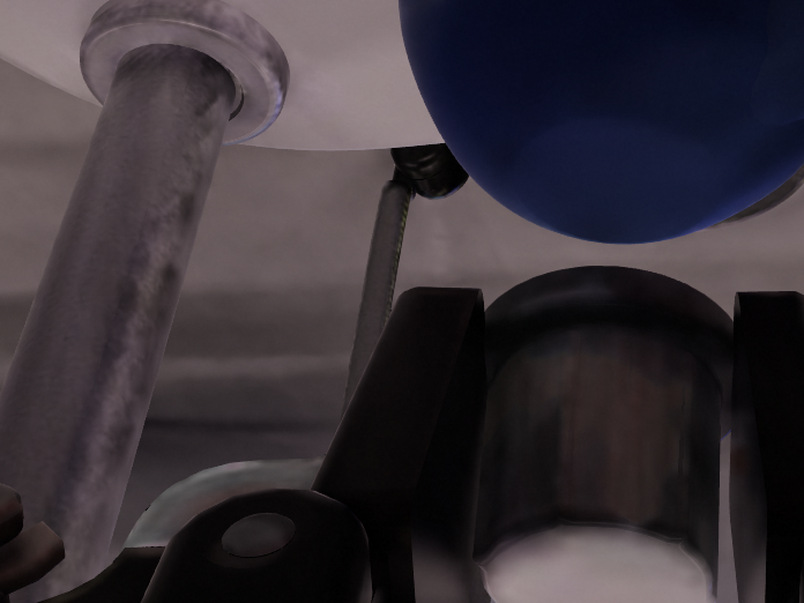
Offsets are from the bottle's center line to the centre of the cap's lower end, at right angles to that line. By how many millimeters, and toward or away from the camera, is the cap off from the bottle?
5.3 mm toward the camera.
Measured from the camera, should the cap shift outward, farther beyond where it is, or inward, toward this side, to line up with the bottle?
Outward
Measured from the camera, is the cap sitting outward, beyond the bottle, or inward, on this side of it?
Inward
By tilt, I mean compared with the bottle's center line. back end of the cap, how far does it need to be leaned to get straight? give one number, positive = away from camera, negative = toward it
+9°
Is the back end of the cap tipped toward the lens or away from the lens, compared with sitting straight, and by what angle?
Toward the lens, 9°
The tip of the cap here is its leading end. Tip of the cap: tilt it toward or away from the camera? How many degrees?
Toward, 9°
